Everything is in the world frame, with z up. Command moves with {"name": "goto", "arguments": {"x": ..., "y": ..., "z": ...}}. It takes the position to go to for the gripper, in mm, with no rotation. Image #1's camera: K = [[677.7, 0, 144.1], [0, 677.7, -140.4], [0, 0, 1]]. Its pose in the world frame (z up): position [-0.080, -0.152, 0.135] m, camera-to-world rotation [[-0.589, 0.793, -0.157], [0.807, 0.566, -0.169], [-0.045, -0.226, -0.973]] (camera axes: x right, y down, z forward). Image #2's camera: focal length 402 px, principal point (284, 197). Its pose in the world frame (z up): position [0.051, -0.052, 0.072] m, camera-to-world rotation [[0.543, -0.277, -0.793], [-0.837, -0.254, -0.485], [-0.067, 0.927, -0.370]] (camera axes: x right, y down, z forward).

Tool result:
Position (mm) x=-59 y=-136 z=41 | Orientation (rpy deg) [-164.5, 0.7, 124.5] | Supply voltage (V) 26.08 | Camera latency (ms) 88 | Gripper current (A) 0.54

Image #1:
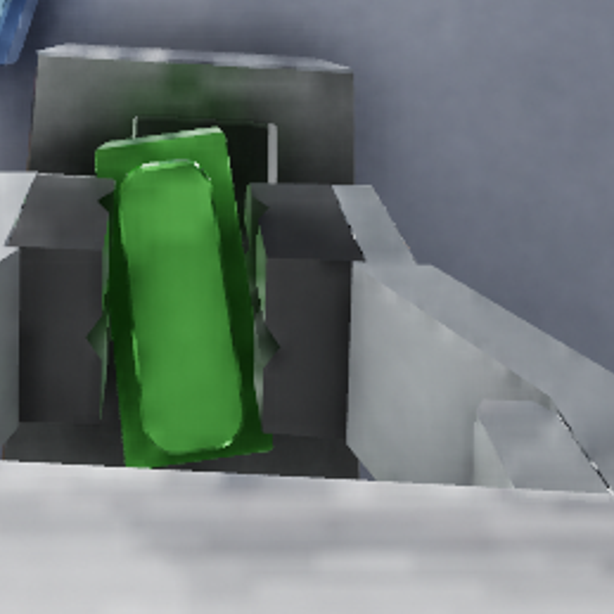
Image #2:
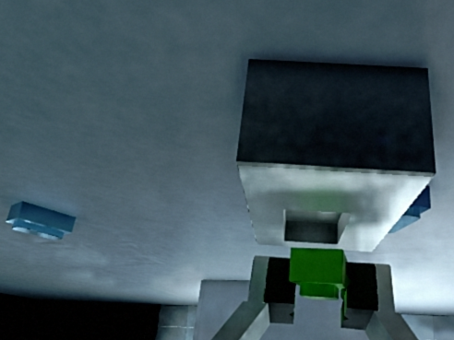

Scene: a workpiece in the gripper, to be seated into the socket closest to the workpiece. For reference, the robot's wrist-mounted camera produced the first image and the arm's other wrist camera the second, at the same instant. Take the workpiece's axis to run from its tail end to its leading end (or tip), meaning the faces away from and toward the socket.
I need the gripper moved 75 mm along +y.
{"name": "goto", "arguments": {"x": -59, "y": -61, "z": 41}}
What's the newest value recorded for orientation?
[-164.5, 0.7, 124.5]
